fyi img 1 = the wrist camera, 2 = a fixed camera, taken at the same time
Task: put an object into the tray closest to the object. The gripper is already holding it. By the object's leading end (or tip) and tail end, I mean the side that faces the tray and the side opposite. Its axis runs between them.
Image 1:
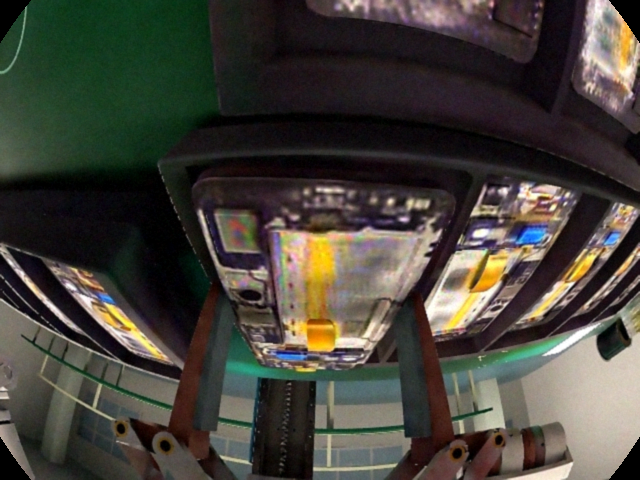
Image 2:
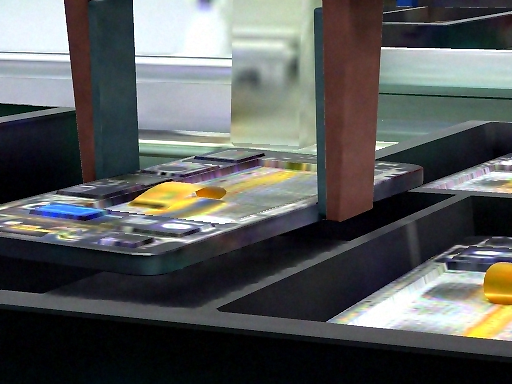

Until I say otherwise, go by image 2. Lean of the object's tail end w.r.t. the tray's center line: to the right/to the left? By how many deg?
1° right

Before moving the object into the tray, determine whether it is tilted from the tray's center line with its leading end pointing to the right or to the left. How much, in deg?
1° left

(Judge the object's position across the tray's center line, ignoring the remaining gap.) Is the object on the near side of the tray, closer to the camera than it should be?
No

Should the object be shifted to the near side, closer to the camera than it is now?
Yes

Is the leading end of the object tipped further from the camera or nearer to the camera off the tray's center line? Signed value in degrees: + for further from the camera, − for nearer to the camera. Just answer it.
+1

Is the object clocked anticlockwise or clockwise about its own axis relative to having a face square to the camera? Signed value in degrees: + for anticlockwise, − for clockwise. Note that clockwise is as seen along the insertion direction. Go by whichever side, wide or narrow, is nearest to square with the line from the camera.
-33

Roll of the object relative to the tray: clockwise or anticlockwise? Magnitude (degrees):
3° clockwise

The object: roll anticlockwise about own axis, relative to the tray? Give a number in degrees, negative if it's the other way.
-3

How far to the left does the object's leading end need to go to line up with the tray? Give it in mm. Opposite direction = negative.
-1
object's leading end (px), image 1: (315, 315)
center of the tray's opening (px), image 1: (326, 314)
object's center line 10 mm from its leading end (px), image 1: (314, 333)
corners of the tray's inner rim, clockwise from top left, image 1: (183, 165), (477, 171), (379, 362), (269, 360)
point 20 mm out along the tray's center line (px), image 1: (326, 350)
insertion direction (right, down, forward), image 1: [0.03, -0.71, 0.70]
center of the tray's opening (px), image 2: (204, 232)
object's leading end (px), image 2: (198, 211)
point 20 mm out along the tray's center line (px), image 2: (202, 164)
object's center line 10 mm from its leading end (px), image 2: (198, 178)
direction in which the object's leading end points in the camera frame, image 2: [0.00, 0.98, 0.18]
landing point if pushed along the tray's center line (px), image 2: (199, 226)
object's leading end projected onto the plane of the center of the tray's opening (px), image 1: (315, 307)
